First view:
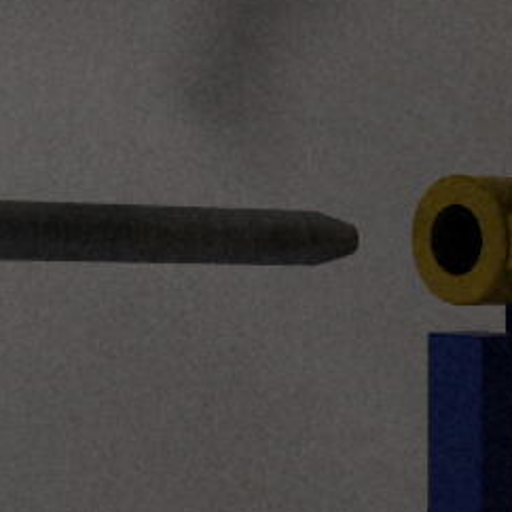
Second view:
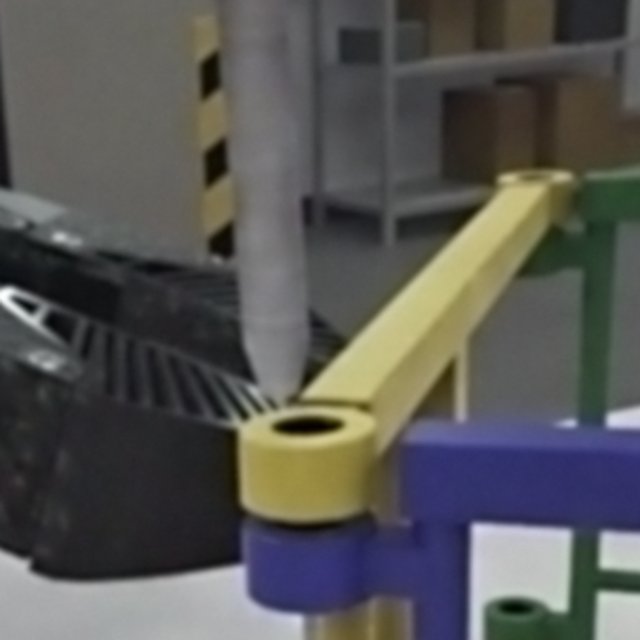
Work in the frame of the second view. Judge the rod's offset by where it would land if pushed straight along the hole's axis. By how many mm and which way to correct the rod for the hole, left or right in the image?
2.6 mm right
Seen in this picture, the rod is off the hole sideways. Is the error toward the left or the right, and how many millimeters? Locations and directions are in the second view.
Toward the left, 2.6 mm
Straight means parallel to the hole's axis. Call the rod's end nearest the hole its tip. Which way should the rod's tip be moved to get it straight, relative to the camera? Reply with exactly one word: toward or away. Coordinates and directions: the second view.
toward
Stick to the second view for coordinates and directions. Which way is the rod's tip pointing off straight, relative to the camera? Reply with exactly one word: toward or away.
away
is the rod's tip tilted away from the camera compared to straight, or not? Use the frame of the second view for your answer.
yes
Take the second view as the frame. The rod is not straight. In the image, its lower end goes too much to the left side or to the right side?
right
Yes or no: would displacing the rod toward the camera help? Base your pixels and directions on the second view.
No
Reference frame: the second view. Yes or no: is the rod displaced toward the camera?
Yes
